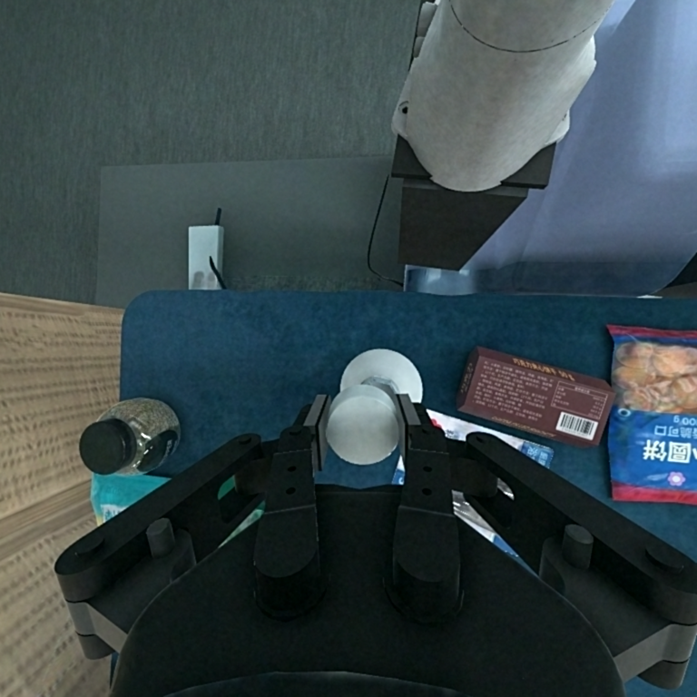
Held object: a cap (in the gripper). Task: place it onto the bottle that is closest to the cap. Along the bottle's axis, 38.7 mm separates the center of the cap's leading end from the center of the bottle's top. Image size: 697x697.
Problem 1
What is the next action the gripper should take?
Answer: Tilt the cap's back end 6° left and 10° up in the image, pivoting on its leading end. Move the cap 6 mm right. Then push it straight on.

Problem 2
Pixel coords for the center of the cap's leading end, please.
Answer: (362, 416)

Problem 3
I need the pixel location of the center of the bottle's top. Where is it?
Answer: (377, 401)

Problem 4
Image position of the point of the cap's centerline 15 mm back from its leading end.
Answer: (362, 429)

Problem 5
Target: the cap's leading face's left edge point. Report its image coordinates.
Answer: (329, 416)

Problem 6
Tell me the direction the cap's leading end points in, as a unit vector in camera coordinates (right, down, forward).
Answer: [0.05, -0.19, 0.98]

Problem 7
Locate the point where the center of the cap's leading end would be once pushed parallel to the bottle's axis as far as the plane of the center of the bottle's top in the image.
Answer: (368, 401)
